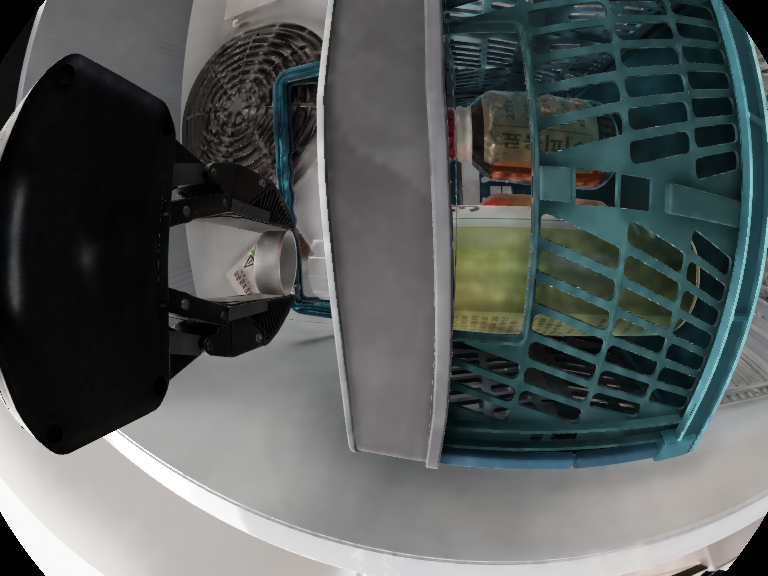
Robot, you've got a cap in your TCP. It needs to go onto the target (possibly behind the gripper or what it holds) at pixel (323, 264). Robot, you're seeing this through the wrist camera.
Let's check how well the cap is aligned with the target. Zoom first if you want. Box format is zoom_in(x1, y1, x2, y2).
zoom_in(240, 190, 400, 350)
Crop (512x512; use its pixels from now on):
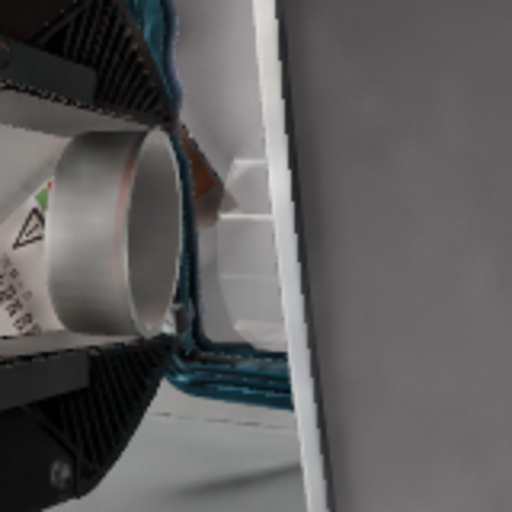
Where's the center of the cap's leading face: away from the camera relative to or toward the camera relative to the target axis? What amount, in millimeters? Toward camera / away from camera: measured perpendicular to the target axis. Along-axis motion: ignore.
away, 23 mm
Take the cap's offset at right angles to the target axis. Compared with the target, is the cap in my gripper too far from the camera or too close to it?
It's too far from the camera.
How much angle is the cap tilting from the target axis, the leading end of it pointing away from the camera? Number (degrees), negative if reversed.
16
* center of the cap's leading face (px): (156, 234)
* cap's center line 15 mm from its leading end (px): (82, 232)
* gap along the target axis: 34 mm
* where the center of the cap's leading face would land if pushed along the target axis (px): (323, 238)
